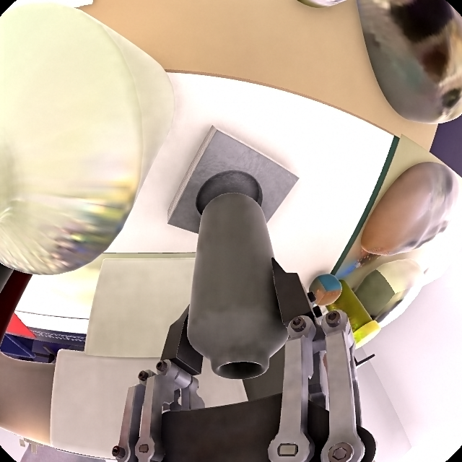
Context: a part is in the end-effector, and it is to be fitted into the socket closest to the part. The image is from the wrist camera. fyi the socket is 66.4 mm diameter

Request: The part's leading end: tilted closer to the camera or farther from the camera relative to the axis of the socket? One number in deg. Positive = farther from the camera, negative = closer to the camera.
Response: 11
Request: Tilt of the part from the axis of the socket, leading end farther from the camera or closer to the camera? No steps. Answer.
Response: Farther
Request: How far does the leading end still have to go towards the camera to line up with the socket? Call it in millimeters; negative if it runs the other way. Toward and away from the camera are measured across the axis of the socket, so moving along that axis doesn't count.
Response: 15
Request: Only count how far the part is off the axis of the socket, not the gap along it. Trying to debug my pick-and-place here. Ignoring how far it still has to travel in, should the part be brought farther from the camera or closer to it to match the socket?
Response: Closer
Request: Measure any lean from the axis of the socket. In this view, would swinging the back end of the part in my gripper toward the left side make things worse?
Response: Yes
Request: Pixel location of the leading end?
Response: (232, 221)
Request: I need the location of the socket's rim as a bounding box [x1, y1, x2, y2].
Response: [196, 170, 262, 230]
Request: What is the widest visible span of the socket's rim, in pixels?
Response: 68 px
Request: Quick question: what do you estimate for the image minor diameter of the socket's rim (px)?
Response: 58 px
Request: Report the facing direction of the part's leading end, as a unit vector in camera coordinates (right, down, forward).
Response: [-0.02, -0.51, 0.86]
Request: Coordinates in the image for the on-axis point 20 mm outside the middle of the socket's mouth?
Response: (235, 213)
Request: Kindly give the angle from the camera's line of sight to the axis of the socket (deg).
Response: 32°
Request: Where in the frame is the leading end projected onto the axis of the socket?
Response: (232, 207)
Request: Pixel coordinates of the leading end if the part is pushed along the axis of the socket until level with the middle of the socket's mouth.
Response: (230, 216)
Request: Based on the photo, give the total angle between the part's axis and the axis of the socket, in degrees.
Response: 14°
